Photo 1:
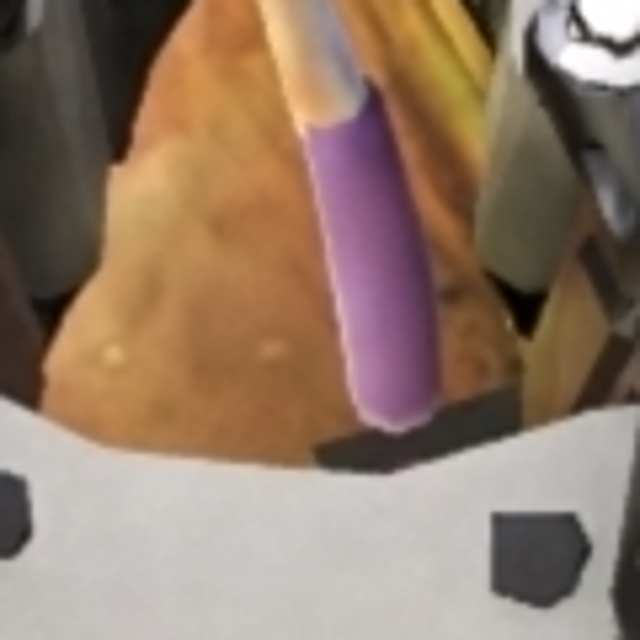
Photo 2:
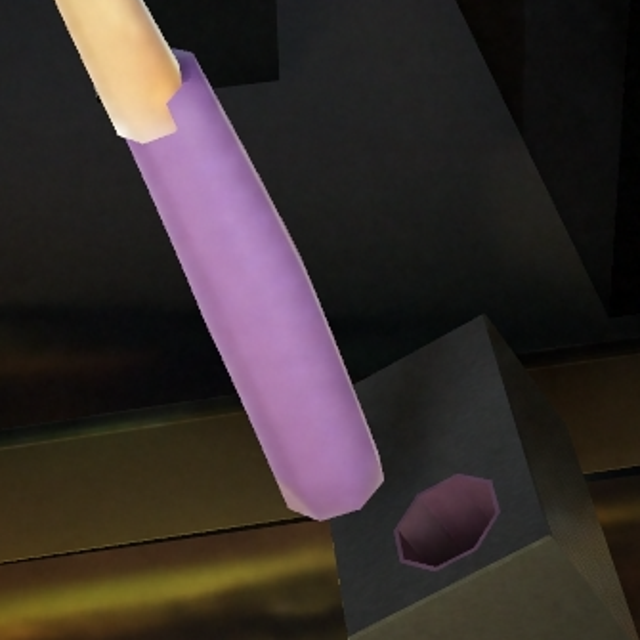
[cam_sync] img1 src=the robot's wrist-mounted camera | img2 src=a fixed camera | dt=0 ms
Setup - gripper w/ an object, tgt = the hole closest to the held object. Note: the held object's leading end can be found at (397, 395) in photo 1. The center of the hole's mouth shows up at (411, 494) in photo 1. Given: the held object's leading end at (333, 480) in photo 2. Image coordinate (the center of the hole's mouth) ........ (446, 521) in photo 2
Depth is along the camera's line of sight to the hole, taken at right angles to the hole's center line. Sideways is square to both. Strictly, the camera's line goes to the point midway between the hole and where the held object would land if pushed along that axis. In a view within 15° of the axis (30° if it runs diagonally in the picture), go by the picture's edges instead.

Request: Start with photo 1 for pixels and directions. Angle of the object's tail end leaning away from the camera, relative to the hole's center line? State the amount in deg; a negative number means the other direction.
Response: -15
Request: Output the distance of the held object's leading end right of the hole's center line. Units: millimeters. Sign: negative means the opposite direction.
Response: 0
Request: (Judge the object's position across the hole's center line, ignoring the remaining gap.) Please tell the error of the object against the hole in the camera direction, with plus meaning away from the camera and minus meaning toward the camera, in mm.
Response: +9 mm
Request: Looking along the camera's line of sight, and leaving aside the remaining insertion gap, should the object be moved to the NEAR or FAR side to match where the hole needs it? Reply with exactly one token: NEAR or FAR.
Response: NEAR
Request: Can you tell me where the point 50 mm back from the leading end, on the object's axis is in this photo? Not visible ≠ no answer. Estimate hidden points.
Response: (372, 178)
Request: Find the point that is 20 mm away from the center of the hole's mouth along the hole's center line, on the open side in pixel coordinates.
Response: (399, 396)
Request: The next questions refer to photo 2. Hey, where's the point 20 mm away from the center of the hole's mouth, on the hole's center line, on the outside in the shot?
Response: (361, 416)
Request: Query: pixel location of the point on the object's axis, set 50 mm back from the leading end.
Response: (204, 161)
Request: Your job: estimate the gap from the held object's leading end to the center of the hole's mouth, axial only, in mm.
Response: 12 mm
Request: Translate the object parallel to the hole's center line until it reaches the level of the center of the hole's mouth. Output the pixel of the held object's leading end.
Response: (384, 541)
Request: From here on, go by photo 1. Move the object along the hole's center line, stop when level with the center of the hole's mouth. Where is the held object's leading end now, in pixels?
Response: (404, 452)
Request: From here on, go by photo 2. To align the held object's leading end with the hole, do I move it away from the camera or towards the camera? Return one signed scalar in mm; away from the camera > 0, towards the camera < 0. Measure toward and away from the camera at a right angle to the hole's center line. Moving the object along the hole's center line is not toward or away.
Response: -5
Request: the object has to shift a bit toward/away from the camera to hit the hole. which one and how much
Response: toward, 5 mm
